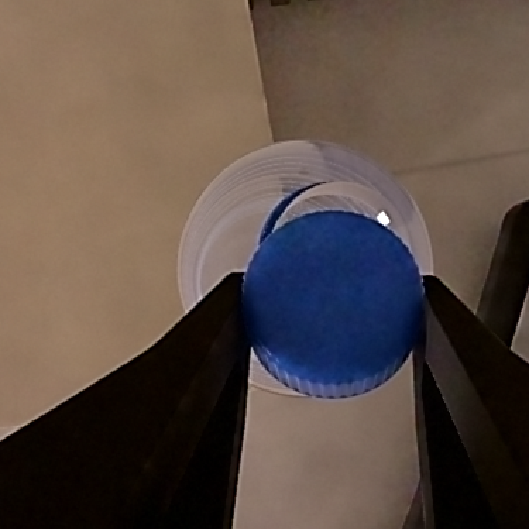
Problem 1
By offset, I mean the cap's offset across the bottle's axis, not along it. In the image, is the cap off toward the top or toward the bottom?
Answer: Bottom
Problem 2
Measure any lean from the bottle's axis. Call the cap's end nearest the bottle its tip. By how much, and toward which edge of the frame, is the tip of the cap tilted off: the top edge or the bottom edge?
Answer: 16° toward the bottom edge
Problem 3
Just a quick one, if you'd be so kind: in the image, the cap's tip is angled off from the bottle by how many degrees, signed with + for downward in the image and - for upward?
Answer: +16°
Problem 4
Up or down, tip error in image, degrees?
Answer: Down 16°
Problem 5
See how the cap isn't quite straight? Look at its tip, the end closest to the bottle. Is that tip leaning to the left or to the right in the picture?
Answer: Right
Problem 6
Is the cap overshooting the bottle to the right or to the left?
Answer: left
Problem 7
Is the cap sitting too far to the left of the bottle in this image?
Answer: Yes
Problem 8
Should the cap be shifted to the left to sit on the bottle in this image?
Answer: No
